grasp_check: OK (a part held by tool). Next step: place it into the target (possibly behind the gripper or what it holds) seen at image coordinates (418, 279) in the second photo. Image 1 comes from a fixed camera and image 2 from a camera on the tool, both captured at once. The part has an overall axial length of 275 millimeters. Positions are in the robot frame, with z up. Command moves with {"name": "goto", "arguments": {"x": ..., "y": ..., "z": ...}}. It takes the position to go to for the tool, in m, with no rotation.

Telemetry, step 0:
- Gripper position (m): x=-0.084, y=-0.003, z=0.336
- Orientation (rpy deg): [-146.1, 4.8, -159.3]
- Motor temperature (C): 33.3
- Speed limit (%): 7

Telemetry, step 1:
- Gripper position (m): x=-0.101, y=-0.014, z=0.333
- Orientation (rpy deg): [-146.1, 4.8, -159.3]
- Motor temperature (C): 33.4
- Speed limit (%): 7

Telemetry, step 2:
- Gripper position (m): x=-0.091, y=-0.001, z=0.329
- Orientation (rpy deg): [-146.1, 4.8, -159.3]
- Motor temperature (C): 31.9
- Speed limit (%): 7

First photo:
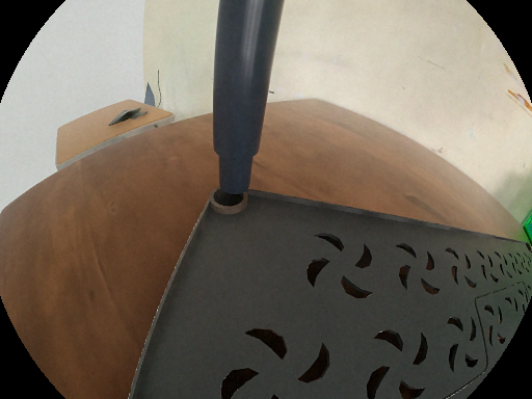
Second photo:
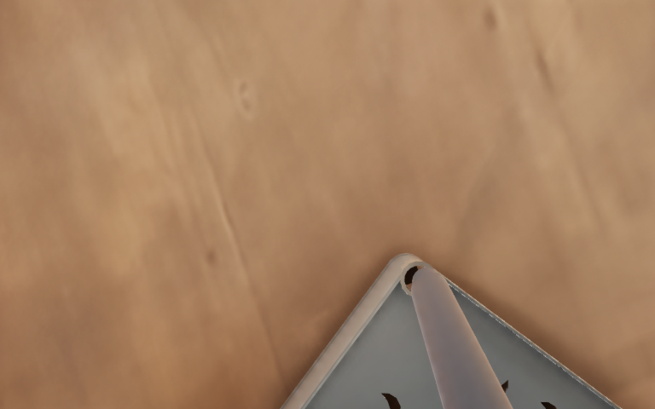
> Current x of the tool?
-0.091 m

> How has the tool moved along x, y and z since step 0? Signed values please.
x=-0.007, y=0.002, z=-0.007
